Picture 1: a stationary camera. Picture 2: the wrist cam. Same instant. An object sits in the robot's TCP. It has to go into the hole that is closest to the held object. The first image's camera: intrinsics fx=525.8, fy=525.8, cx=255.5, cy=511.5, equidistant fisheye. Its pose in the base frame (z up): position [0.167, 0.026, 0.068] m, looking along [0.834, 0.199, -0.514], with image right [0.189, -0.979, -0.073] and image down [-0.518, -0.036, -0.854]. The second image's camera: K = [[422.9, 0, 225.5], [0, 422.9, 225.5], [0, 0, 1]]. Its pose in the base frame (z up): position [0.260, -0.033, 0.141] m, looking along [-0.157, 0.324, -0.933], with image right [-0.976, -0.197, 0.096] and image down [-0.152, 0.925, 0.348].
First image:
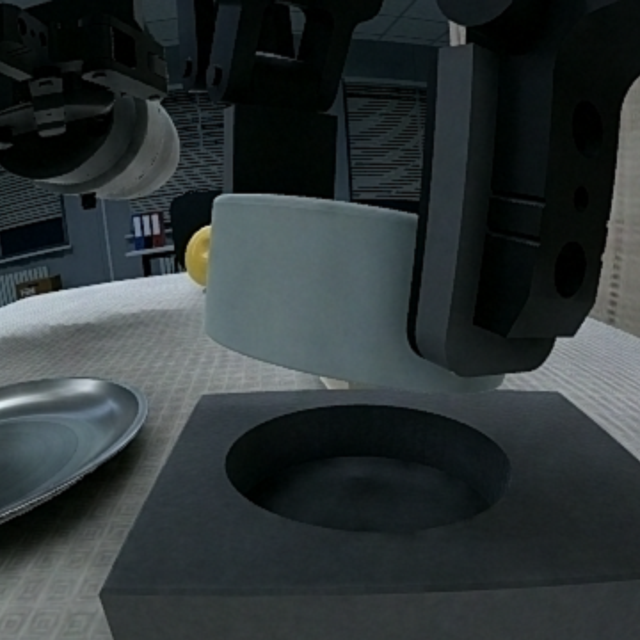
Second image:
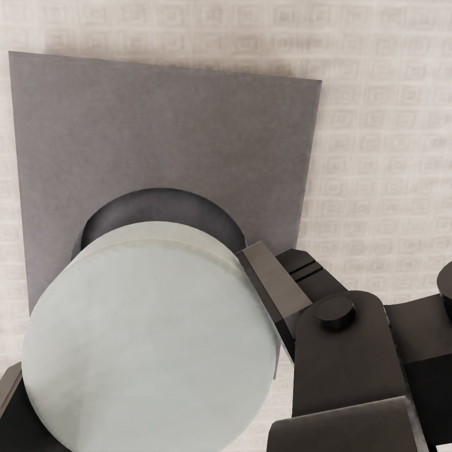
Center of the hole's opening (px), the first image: (369, 452)
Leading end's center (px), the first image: (355, 342)
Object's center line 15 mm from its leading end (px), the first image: (368, 256)
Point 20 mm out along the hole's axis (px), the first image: (370, 347)
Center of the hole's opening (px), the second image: (163, 274)
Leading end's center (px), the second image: (157, 320)
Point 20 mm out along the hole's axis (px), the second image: (159, 310)
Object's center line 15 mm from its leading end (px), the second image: (154, 348)
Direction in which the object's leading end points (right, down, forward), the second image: [-0.11, -0.18, 0.98]
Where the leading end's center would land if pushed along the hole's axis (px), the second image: (161, 282)
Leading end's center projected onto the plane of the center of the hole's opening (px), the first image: (355, 452)
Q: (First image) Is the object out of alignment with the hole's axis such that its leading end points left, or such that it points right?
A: Left
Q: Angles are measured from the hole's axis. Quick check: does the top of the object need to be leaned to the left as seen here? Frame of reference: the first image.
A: Yes.
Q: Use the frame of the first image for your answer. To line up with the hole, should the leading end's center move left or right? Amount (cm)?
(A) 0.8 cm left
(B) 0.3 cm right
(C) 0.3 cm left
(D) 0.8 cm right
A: B
